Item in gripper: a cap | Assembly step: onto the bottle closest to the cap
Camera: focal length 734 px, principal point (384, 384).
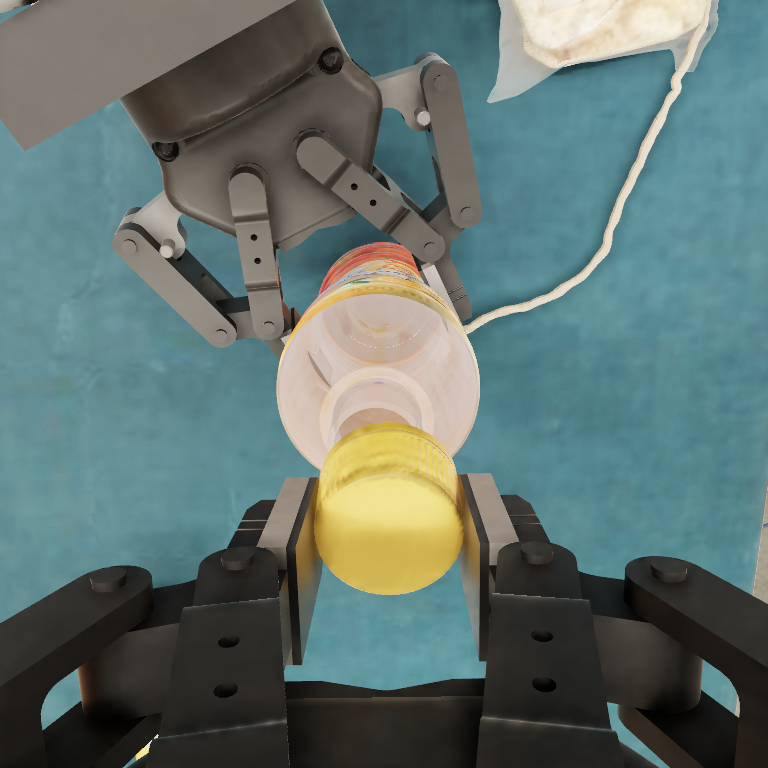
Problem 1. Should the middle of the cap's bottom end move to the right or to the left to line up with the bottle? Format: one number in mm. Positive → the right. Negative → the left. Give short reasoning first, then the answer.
Leading end at (388, 484), bottle at (375, 448)
Gap along the axis ≈ 26.7 mm
Pushed straight on, it lands at (389, 441)
Its miss has a component of 13.3 px to the right
Scale that way ≈ 3.89 px/mm
Offset = 13.3 / 3.89 = 3.4 mm
Final answer: -3.4
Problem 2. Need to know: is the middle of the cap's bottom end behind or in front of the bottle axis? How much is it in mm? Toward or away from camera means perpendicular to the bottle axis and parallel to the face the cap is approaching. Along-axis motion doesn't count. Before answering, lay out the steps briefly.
Leading end at (388, 484), bottle at (375, 448)
Gap along the axis ≈ 26.7 mm
Pushed straight on, it lands at (389, 441)
Its miss has a component of 6.9 px toward the viewer
Scale that way ≈ 3.65 px/mm
Offset = 6.9 / 3.65 = 1.9 mm
Final answer: 1.9 mm in front
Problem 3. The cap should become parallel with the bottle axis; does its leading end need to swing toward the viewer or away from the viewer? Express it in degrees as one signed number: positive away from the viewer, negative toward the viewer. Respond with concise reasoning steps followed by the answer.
If it were straight, the cap would be seen about 24° from end-on
It's seen about 30° from end-on
Its tail end leans 30 - 24 = 6° away from the viewer, so its leading end points toward the viewer
Final answer: 6
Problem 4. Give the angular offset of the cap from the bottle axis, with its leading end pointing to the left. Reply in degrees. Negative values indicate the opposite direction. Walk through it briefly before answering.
Leading end at (388, 484)
20 mm back along its center line: (389, 536)
If it were straight, that would be at (387, 526)
The difference has a component of 2.2 px to the right
At about 5.11 px/mm, that's 2.2 / 5.11 = 0.4 mm
Its tail end leans asin(0.4 / 20) = 1° that way, so its leading end points to the left
Final answer: 1
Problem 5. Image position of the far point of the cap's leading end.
(385, 542)
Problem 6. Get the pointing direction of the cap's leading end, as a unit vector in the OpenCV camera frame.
[0.00, -0.38, 0.93]
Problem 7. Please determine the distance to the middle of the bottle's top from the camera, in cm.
19.0 cm
